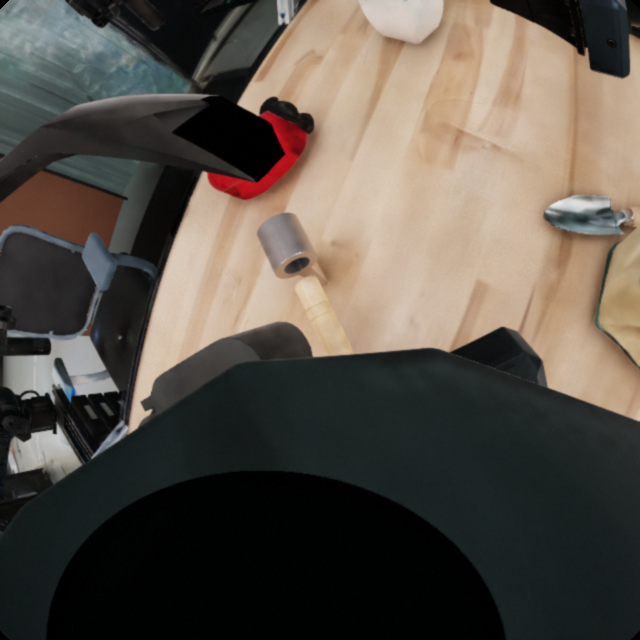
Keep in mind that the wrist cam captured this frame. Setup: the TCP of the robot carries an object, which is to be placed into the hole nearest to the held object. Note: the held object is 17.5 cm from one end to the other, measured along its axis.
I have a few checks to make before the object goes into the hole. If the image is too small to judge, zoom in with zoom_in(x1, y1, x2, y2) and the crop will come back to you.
zoom_in(230, 220, 370, 360)
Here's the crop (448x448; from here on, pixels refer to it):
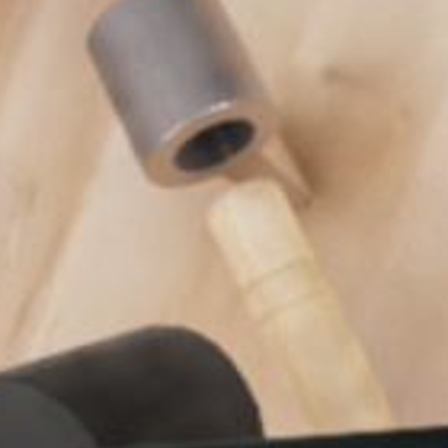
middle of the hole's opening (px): [214, 146]
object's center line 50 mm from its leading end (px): [343, 404]
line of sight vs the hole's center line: 66°
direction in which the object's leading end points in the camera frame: [-0.45, -0.89, 0.04]
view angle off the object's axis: 80°
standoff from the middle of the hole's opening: 5.2 mm
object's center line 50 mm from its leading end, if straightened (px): [343, 402]
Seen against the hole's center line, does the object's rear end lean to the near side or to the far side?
far side
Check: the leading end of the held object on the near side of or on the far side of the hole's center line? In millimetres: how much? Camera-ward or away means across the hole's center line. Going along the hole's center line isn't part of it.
far side, 12.7 mm
